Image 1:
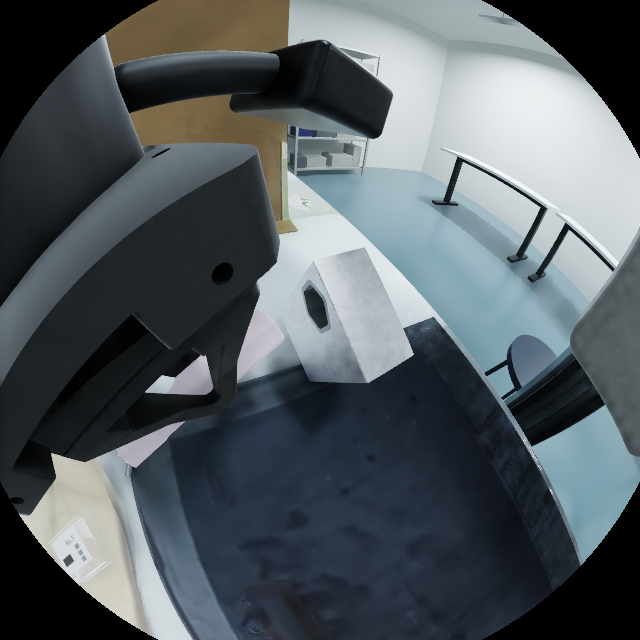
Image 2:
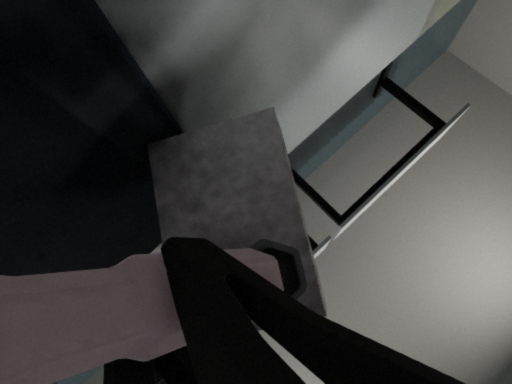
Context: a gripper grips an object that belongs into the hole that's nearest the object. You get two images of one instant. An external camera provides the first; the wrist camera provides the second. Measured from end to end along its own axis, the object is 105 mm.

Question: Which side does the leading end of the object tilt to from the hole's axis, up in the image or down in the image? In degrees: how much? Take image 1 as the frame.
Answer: 18° up

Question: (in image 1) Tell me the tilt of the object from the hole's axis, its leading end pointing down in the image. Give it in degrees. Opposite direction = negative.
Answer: -18

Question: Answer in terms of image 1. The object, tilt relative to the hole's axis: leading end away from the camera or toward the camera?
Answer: away

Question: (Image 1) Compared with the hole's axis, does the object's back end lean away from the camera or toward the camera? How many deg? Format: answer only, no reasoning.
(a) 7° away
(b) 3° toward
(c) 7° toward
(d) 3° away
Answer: b
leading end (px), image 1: [271, 324]
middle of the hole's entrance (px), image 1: [315, 307]
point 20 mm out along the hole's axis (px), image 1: [282, 319]
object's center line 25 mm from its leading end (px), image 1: [233, 356]
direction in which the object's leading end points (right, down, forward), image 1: [0.69, -0.61, 0.39]
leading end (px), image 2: [256, 280]
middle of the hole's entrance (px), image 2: [269, 276]
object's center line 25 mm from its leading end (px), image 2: [215, 289]
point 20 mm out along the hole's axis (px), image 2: [261, 277]
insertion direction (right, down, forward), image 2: [0.19, 0.20, 0.96]
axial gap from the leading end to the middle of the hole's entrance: 26.4 mm
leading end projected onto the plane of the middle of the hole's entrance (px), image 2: [268, 277]
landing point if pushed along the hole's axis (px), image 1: [315, 307]

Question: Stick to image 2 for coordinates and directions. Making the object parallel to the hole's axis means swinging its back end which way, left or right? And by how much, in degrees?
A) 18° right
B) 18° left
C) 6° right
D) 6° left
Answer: A

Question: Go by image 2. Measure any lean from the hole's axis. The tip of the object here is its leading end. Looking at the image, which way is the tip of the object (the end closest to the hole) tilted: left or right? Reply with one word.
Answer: right

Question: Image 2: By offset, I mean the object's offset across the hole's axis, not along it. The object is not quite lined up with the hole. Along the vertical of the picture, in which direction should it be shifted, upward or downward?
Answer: Upward

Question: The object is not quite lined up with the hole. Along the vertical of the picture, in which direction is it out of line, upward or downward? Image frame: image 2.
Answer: Downward
